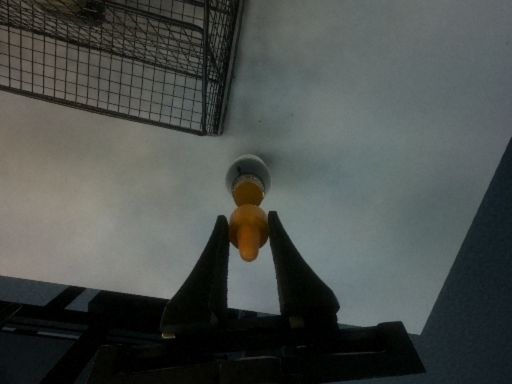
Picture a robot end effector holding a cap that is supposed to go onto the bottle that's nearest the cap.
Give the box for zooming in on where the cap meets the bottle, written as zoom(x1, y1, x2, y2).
zoom(190, 150, 310, 270)
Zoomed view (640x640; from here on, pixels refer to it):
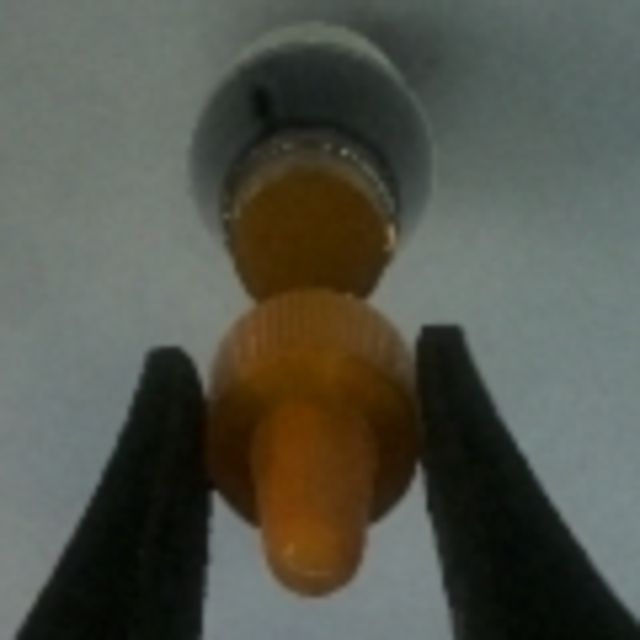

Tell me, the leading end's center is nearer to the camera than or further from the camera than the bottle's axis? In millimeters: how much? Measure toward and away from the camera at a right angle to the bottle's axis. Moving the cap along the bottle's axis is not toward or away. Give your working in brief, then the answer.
Leading end at (312, 384), bottle at (310, 249)
Gap along the axis ≈ 15.6 mm
Pushed straight on, it lands at (313, 348)
Its miss has a component of 98.8 px further from the camera
Scale that way ≈ 5.83 px/mm
Offset = 98.8 / 5.83 = 16.9 mm
Final answer: 16.9 mm further

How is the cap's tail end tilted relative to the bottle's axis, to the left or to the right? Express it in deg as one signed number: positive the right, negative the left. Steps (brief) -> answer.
Leading end at (312, 384)
30 mm back along its center line: (313, 493)
If it were straight, that would be at (312, 474)
The difference has a component of 1.7 px to the right
At about 7.98 px/mm, that's 1.7 / 7.98 = 0.2 mm
Its tail end leans asin(0.2 / 30) = 0° that way
Final answer: 0

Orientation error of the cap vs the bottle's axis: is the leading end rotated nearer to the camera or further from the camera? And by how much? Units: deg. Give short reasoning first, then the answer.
If it were straight, the cap would be seen about 22° from end-on
It's seen about 27° from end-on
Its tail end leans 27 - 22 = 5° further from the camera, so its leading end points nearer to the camera
Final answer: 5° nearer

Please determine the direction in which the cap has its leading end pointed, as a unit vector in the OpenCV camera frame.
[-0.04, -0.32, 0.95]

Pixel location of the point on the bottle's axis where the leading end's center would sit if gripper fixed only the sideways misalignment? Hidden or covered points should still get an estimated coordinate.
(309, 276)
